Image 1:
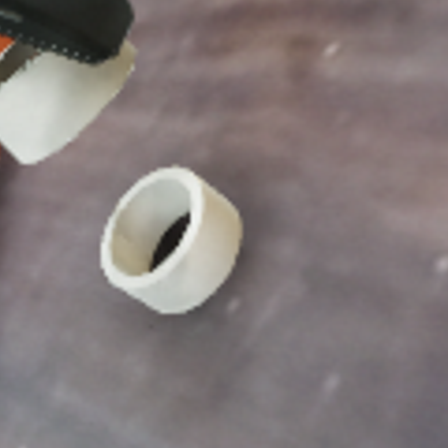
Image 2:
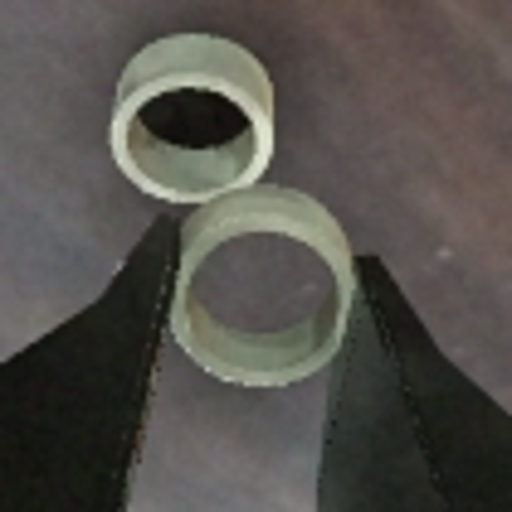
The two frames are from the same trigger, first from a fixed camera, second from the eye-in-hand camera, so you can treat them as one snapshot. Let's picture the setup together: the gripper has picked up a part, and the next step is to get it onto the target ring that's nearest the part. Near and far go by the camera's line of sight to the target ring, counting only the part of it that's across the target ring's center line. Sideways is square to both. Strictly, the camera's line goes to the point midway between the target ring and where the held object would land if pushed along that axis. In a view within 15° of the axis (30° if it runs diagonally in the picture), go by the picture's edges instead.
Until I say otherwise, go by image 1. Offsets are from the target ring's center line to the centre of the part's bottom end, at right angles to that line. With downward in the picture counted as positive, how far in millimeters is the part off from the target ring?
-8.0 mm

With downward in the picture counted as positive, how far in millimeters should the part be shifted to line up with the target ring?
+8.0 mm

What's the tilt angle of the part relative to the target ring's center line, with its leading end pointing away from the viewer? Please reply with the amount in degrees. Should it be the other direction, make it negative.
-15

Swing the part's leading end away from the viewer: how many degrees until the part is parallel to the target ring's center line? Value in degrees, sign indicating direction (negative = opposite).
15

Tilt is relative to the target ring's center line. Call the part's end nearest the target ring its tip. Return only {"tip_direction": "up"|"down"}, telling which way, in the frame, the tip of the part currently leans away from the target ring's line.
{"tip_direction": "down"}

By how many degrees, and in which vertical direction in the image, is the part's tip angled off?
10° down

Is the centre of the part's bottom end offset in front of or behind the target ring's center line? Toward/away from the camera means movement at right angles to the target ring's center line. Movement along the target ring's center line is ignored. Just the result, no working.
In front

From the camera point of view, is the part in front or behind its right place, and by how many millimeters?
In front, 4.7 mm
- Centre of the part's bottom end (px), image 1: (77, 106)
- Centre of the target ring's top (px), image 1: (149, 226)
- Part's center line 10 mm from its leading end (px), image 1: (24, 49)
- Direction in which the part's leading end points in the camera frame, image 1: [0.64, 0.61, 0.46]
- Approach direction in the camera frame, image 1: [0.65, 0.37, 0.67]
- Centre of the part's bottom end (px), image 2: (260, 268)
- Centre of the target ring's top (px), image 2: (191, 141)
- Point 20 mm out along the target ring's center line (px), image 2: (183, 237)
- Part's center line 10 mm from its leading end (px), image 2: (262, 302)
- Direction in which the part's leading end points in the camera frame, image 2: [0.02, -0.41, 0.91]
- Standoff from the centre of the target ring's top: 25.1 mm
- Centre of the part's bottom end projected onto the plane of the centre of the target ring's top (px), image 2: (263, 143)
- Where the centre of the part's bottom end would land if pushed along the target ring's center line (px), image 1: (195, 194)

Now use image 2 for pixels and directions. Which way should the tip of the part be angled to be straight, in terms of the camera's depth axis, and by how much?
Toward the camera, 18°

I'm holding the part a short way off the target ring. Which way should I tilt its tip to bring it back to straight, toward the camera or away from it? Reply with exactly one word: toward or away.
toward
